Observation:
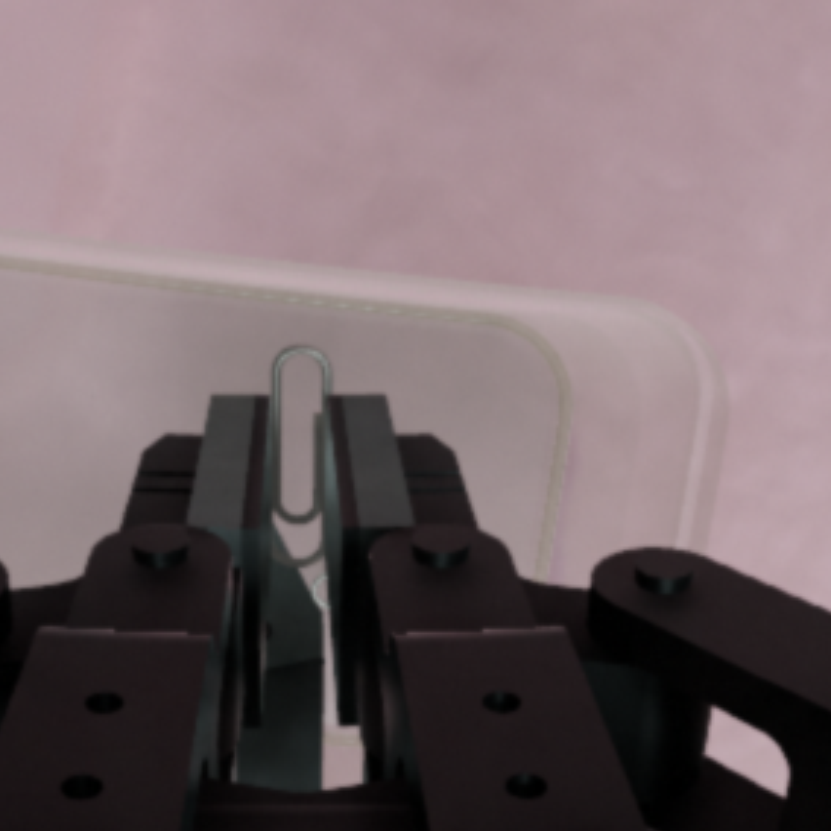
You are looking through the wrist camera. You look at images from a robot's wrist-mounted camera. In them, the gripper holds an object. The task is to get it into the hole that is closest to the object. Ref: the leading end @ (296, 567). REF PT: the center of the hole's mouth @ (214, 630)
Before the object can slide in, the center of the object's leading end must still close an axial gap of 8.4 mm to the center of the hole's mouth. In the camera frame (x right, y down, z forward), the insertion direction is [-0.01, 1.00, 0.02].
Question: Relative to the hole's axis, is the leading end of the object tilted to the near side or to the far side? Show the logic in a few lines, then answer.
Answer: If it were straight, the object would be seen about 70° from end-on
It's seen about 62° from end-on
Its back end leans 70 - 62 = 8° to the near side, so its leading end points to the far side
Answer: Far side

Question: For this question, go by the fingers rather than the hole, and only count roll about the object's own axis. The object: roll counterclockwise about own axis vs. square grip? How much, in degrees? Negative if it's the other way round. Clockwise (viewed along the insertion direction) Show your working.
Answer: Across its leading end, its midline runs from (271, 565) to (322, 568)
Square in the fingers, that would run from (271, 567) to (322, 567)
So it's rolled about 6° clockwise
Answer: -6

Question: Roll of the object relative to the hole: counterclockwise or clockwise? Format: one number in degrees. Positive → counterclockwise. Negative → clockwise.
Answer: -5
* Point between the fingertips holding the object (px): (298, 496)
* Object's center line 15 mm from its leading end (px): (297, 453)
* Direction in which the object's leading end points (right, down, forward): [0.00, 0.99, 0.15]
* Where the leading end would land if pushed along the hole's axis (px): (296, 630)
